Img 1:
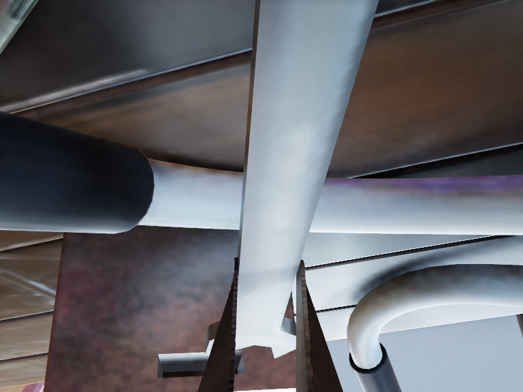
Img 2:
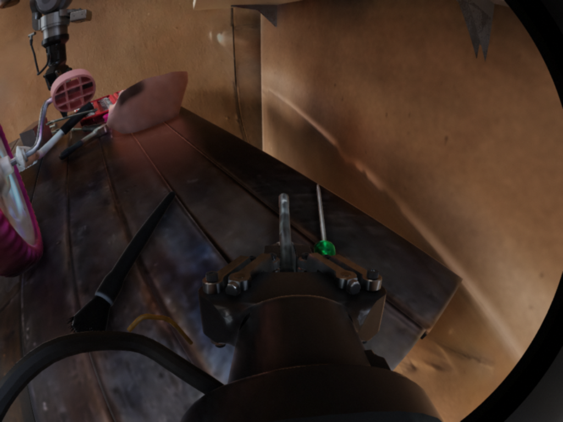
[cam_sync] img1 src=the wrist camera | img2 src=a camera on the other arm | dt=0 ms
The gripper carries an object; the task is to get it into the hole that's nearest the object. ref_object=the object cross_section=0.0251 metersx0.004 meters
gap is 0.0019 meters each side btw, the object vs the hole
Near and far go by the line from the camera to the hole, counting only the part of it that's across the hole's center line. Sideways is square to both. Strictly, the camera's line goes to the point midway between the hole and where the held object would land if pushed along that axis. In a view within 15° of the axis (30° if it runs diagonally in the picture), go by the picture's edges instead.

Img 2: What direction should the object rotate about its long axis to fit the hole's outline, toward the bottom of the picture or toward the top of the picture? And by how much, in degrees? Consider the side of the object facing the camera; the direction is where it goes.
0°
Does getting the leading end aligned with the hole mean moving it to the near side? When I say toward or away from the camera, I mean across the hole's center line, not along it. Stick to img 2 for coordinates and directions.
No
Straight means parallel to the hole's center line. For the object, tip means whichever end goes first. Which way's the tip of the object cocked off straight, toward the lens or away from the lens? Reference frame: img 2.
Toward
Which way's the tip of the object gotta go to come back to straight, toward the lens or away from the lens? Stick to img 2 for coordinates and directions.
Away
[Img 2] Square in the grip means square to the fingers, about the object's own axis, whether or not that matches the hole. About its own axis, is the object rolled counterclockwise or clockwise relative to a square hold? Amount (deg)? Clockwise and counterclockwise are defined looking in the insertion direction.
5° counterclockwise
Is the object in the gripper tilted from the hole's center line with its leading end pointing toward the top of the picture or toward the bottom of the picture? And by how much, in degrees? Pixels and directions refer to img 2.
3° up
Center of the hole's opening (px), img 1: [201, 364]
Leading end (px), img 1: [250, 353]
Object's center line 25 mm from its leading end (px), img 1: [256, 322]
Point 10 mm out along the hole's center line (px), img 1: [201, 357]
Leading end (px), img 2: [46, 123]
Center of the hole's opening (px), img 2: [39, 127]
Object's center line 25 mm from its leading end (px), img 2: [54, 121]
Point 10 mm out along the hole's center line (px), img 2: [42, 125]
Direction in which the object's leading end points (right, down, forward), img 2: [-0.94, 0.16, -0.30]
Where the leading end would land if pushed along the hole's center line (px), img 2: [36, 127]
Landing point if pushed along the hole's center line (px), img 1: [241, 376]
